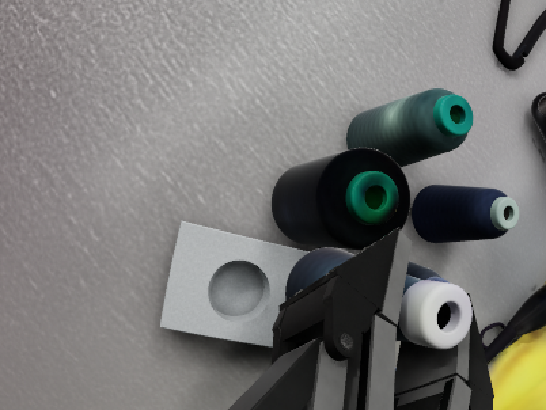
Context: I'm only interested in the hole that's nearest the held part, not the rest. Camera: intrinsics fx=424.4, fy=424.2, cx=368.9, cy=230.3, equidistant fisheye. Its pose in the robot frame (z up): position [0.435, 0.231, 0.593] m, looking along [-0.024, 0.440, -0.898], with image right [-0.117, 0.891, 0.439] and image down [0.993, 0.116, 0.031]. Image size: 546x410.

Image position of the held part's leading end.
[326, 292]
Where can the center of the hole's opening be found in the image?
[239, 291]
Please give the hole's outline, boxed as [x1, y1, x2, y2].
[208, 260, 269, 322]
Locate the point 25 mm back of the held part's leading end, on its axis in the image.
[349, 297]
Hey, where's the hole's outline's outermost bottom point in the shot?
[240, 322]
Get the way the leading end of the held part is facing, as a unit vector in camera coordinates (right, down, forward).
[-0.48, 0.04, 0.87]
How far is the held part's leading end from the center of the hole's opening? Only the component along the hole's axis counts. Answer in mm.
Can't tell exactly from nearly end-on: roughly 75 to 106 mm. A look from the side would settle it.
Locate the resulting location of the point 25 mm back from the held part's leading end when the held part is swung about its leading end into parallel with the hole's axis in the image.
[347, 301]
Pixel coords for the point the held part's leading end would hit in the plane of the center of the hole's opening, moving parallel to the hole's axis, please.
[276, 268]
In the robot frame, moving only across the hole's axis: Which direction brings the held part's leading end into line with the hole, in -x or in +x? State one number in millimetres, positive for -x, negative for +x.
-18.9
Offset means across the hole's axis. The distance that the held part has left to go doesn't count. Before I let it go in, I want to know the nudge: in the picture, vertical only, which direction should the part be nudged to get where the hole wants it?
Down
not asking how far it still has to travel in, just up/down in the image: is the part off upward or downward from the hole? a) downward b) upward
b
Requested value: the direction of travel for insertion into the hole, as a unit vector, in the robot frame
[0.00, 0.00, -1.00]
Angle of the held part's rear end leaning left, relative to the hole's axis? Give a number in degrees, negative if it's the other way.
-3
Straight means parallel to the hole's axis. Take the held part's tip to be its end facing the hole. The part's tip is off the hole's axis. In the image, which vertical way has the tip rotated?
Down
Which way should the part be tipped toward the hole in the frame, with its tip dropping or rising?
rising
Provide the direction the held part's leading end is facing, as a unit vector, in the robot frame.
[0.08, -0.04, -1.00]
